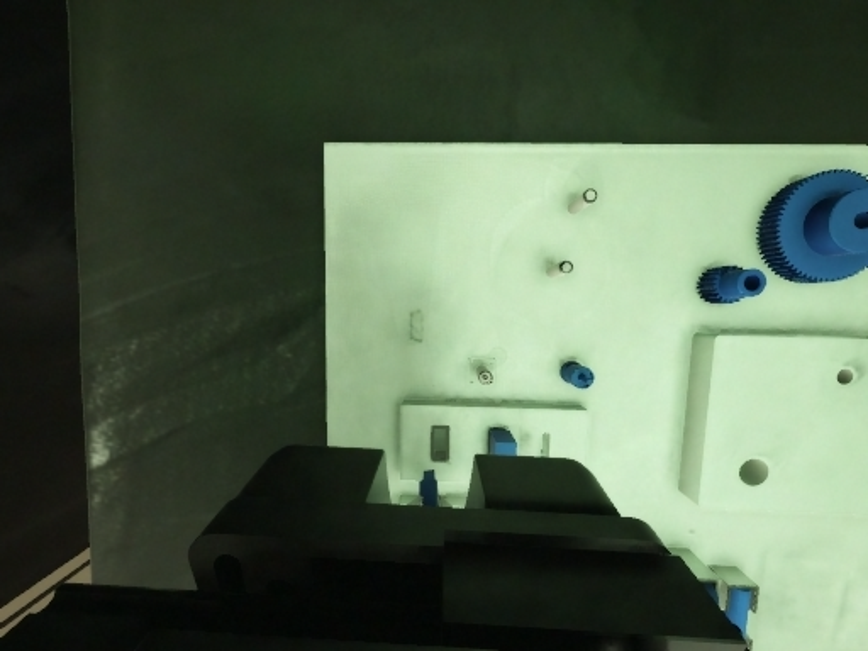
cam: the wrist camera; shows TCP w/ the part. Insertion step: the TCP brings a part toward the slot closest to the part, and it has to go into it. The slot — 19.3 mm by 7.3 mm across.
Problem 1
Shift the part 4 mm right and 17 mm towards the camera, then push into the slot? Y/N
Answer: No. Roll the part 8 degrees clockwise, as seen from its back end. Then make that move, and push it straight in.
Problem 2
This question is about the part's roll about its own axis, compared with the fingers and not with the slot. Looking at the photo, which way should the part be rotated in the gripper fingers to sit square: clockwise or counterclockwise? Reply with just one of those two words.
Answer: clockwise
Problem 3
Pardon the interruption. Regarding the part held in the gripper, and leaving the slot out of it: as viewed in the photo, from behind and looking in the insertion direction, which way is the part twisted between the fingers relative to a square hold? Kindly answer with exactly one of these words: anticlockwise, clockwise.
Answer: anticlockwise
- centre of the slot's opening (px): [439, 443]
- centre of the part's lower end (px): [431, 484]
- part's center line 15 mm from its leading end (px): [430, 504]
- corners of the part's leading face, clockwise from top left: [423, 470], [434, 469], [438, 498], [427, 500]
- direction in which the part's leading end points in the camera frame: [0.02, -0.09, 1.00]
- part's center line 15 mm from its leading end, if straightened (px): [429, 504]
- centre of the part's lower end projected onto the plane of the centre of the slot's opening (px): [431, 469]
